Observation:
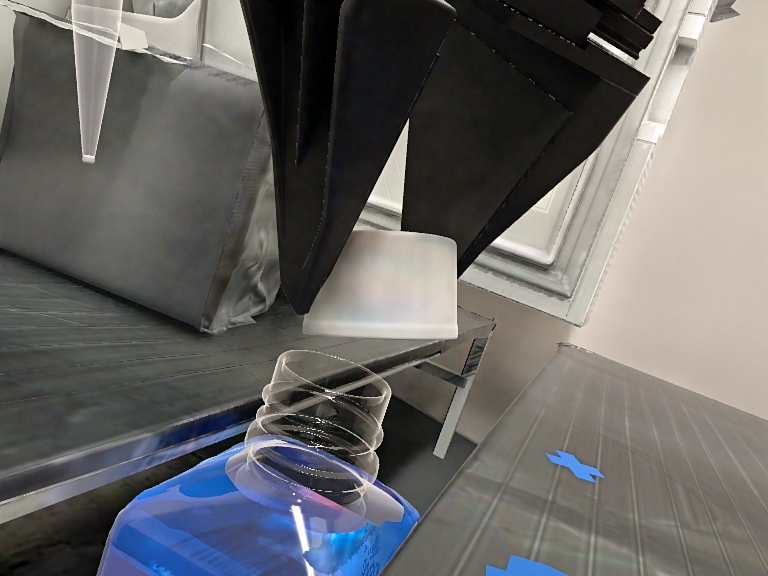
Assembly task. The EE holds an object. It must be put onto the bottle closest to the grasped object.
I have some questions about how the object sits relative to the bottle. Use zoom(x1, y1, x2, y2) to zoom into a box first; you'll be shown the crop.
zoom(200, 210, 480, 490)
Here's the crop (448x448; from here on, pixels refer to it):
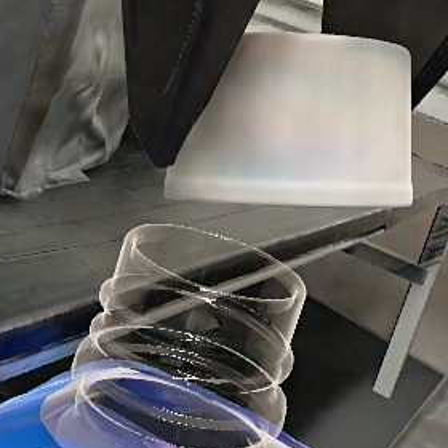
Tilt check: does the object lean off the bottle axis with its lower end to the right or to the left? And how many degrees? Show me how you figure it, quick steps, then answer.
Lower end at (288, 200)
20 mm back along its center line: (292, 79)
If it were straight, that would be at (328, 86)
The difference has a component of 35.6 px to the left
At about 6.12 px/mm, that's 35.6 / 6.12 = 5.8 mm
Its tail end leans asin(5.8 / 20) = 17° that way, so its lower end points to the right
=> 17 deg right
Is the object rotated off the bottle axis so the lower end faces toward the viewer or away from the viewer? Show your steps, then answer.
If it were straight, the object would be seen about 78° from end-on
It's seen about 87° from end-on
Its tail end leans 87 - 78 = 9° away from the viewer, so its lower end points toward the viewer
=> toward
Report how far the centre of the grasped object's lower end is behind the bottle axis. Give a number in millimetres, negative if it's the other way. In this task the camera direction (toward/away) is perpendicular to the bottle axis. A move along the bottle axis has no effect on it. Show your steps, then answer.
Lower end at (288, 200), bottle at (217, 259)
Gap along the axis ≈ 15.3 mm
Pushed straight on, it lands at (258, 285)
Its miss has a component of 11.4 px toward the viewer
Scale that way ≈ 1.76 px/mm
Offset = 11.4 / 1.76 = 6.5 mm
=> -6.5
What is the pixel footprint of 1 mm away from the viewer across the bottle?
1.7
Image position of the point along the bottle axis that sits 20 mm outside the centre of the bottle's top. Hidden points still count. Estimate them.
(253, 151)
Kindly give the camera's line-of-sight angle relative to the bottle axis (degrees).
73
